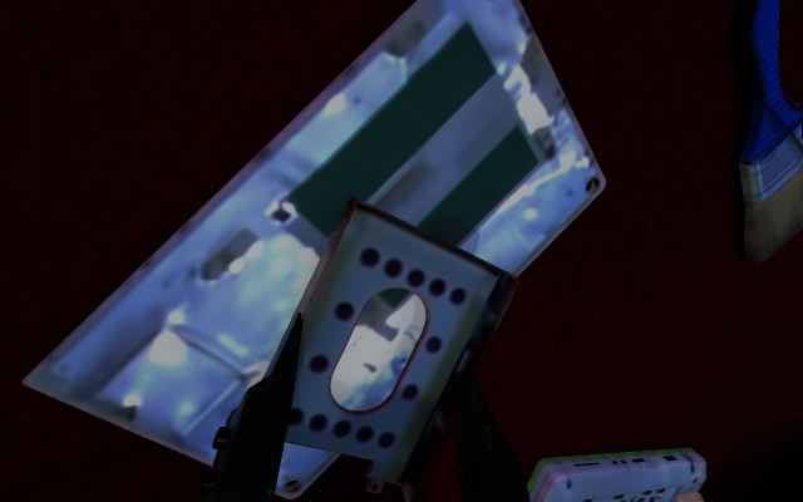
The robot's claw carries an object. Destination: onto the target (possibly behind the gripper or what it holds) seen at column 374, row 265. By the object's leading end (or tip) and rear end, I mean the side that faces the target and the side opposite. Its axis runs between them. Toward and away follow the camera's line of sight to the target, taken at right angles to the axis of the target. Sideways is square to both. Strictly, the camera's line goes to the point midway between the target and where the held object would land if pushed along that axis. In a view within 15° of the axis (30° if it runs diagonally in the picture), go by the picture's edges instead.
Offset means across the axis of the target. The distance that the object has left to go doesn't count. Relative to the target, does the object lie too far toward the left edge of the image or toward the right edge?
It lies too far toward the left edge.
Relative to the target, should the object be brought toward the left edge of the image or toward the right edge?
It should be brought toward the right edge.
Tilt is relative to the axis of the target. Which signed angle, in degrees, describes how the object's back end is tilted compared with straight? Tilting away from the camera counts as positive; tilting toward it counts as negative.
-9°
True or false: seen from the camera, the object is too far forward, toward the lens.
False
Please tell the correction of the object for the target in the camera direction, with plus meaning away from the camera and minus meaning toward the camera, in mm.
-23.8 mm
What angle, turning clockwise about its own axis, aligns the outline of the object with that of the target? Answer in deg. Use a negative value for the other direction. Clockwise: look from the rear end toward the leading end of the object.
20
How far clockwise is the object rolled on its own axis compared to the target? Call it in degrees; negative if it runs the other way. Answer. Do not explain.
-20
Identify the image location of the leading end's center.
x=374, y=362
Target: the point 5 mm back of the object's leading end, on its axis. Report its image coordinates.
x=377, y=368
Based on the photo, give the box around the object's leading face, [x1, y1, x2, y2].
[221, 194, 507, 497]
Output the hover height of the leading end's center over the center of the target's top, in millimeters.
21.6 mm
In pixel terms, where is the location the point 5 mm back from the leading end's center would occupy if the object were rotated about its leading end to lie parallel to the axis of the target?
x=378, y=370
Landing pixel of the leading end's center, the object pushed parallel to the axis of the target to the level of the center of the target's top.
x=358, y=333
